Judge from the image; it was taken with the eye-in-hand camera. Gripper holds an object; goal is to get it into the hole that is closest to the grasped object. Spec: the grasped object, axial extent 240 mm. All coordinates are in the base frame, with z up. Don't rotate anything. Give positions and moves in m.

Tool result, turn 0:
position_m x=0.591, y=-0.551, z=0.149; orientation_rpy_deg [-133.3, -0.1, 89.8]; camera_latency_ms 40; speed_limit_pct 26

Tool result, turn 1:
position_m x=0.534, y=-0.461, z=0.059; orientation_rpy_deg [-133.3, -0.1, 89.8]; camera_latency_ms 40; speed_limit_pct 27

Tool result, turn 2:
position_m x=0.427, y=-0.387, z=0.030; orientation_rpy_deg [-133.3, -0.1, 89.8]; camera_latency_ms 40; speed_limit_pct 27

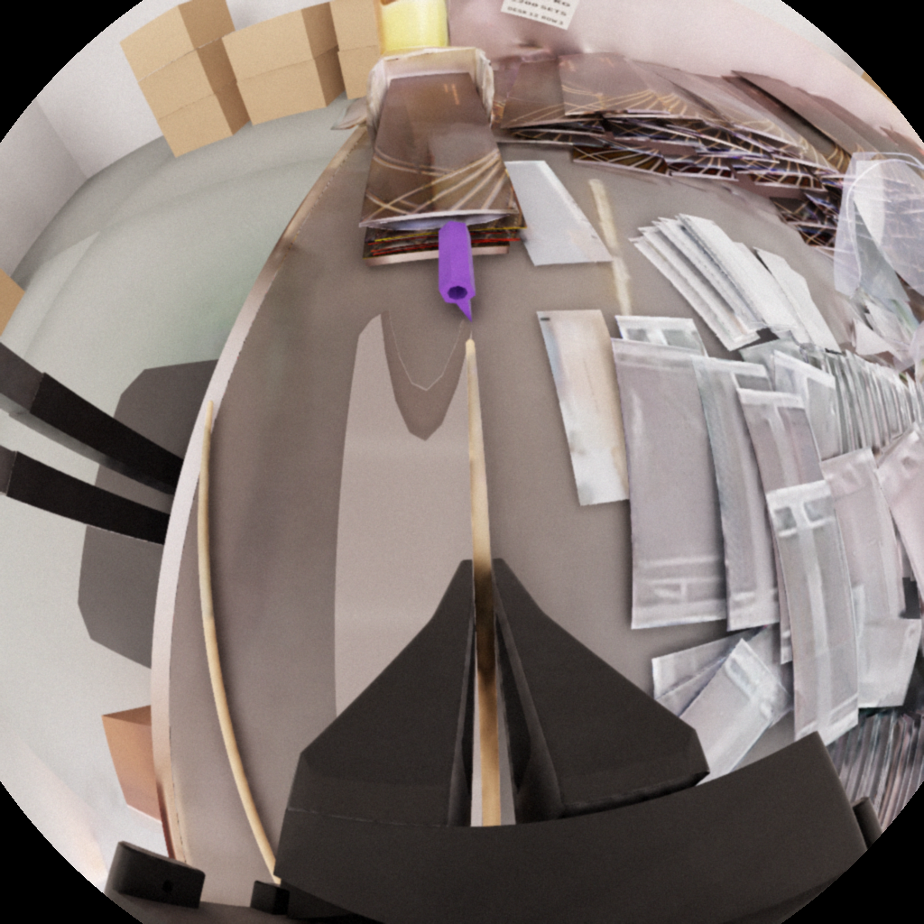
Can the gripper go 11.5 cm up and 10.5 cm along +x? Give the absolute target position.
x=0.532, y=-0.387, z=0.145
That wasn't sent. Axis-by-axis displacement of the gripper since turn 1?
x=-0.107, y=0.074, z=-0.029
